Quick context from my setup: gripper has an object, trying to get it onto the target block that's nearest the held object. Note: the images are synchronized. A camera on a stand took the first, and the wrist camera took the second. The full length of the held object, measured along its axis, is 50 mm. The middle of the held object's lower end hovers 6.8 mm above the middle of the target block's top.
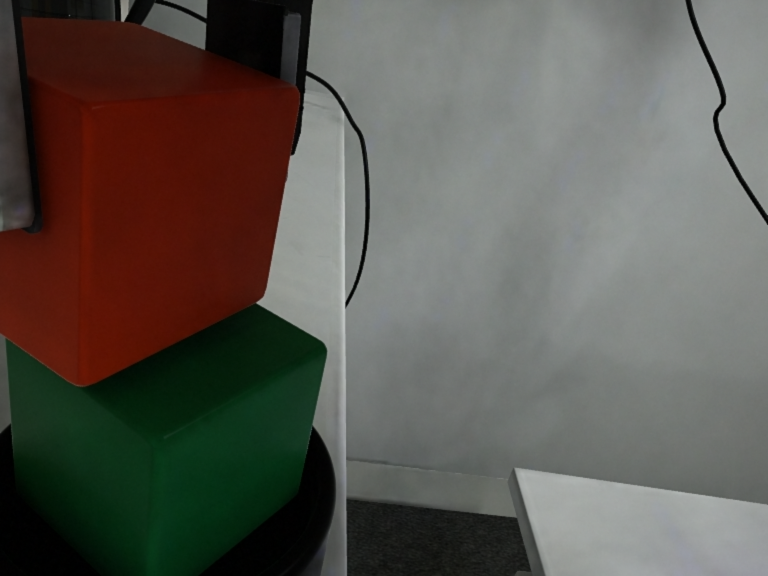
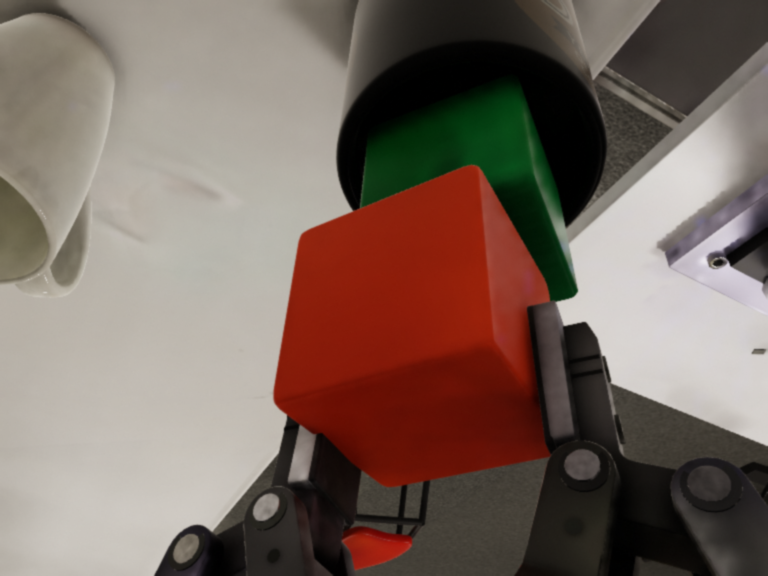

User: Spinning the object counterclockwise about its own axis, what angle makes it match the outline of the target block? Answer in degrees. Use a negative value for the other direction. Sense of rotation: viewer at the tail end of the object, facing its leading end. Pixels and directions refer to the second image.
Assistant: -4

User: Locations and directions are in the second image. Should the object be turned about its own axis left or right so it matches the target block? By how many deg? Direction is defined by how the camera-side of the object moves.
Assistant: Right, 4°

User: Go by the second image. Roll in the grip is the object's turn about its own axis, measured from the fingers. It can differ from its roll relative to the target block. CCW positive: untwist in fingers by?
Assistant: -7°

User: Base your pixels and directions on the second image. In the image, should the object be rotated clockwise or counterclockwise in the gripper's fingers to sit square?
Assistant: clockwise

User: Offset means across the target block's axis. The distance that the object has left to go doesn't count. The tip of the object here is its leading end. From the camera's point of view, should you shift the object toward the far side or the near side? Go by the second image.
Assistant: The far side

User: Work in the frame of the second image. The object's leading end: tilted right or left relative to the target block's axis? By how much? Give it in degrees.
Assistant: Left, 1°

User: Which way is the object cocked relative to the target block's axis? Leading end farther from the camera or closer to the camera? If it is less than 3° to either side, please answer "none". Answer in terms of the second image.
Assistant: none

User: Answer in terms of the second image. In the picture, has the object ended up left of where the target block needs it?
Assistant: Yes

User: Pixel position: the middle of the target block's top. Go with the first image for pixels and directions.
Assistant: (177, 332)

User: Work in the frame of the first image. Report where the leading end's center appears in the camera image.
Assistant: (106, 289)

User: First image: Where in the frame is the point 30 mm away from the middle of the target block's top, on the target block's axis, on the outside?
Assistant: (186, 207)

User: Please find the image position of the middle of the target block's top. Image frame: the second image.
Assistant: (472, 267)

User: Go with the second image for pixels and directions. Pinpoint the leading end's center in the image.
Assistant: (427, 258)

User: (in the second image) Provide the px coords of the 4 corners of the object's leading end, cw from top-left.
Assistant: (298, 231), (476, 159), (548, 283), (391, 331)

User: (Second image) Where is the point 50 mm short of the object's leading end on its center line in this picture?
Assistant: (428, 428)

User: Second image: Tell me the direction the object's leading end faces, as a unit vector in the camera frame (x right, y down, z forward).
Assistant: [0.04, -0.77, 0.64]

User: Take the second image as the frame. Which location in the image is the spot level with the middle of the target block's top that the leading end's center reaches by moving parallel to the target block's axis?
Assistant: (427, 240)

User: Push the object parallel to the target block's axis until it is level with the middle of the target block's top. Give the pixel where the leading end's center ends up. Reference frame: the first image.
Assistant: (105, 315)
